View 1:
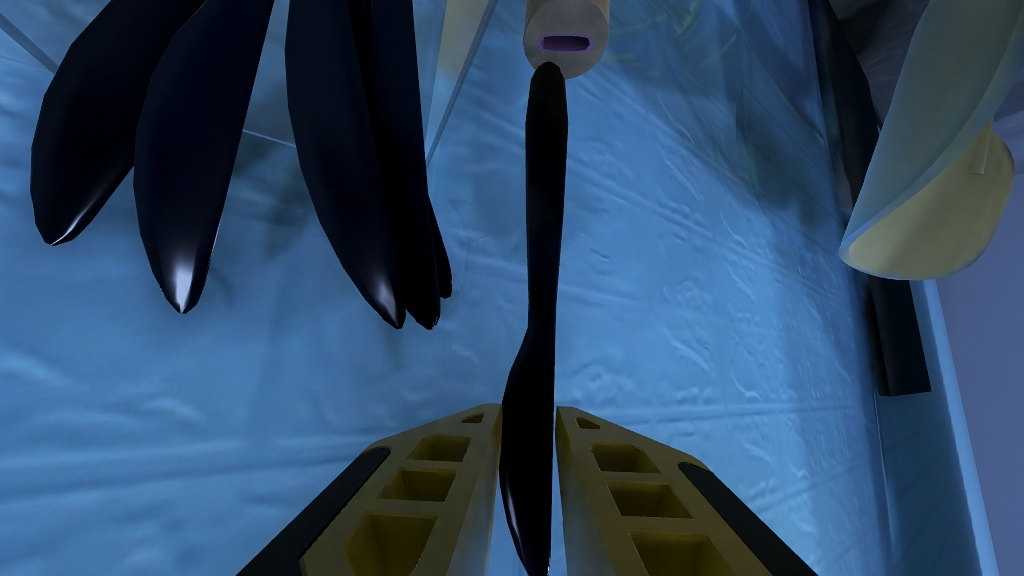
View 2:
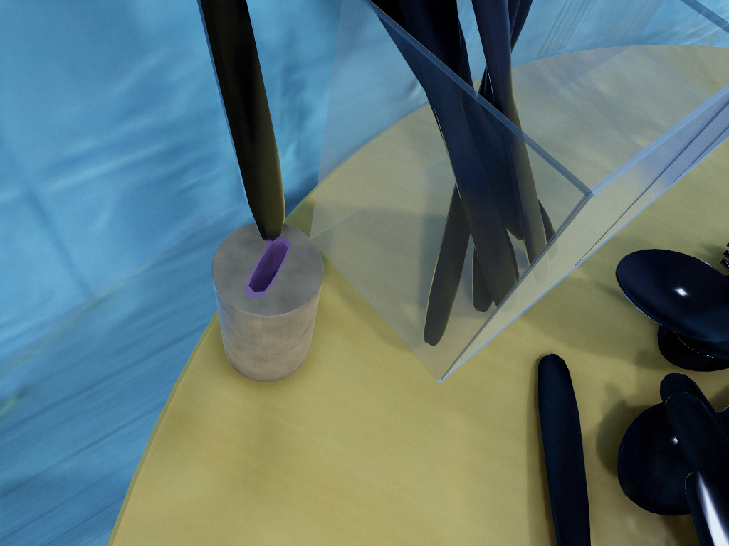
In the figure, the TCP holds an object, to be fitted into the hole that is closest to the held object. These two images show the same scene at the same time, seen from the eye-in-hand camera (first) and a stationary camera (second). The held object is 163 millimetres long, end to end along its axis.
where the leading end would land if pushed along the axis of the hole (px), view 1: (549, 45)
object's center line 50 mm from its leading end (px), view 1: (540, 214)
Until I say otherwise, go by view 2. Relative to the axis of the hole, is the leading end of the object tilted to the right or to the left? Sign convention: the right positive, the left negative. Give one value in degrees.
8
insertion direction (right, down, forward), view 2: [-0.15, 0.49, 0.86]
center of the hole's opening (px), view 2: (268, 266)
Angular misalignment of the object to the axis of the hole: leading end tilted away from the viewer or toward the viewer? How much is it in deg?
toward, 3°
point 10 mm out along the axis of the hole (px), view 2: (269, 245)
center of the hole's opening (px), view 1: (565, 43)
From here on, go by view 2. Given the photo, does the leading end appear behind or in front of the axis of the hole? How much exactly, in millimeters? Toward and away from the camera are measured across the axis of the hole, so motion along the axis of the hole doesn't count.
behind, 5 mm
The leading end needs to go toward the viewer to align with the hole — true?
yes
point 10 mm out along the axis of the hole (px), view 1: (564, 68)
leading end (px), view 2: (275, 233)
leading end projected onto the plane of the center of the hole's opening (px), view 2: (274, 249)
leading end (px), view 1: (548, 64)
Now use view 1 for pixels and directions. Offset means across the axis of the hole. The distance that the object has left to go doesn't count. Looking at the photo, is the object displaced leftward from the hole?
Yes
